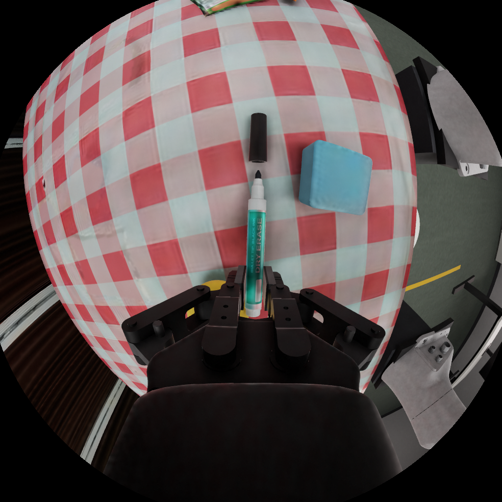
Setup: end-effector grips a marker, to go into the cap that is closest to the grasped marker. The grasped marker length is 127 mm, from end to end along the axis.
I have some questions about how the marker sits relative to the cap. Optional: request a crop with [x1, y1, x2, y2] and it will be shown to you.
[210, 110, 310, 210]
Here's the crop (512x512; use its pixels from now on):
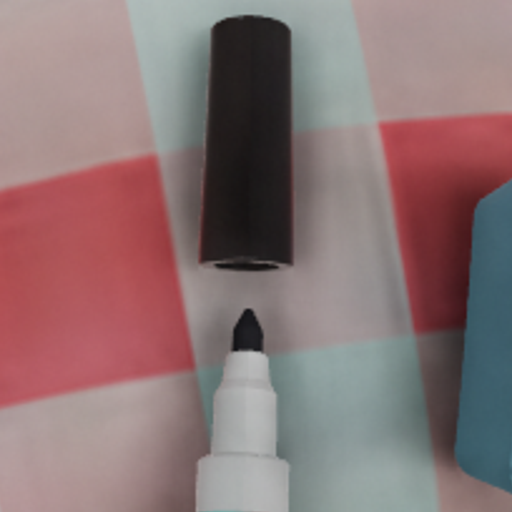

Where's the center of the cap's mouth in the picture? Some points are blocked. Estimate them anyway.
x=246, y=266

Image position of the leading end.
x=248, y=309

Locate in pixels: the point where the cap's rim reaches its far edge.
x=246, y=269

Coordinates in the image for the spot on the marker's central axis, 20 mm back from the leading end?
x=244, y=423

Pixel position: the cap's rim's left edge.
x=213, y=265

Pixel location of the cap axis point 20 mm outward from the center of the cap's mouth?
x=243, y=380

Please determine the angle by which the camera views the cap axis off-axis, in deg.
83

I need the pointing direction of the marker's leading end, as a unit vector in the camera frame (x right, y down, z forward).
[0.04, -0.99, -0.11]

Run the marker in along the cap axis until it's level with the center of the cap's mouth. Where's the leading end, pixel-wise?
x=249, y=264

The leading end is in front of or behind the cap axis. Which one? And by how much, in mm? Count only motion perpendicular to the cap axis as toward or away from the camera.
Hard to tell from this view: probably between 8.0 mm in front and 7.0 mm behind. A closer look or another angle would help.
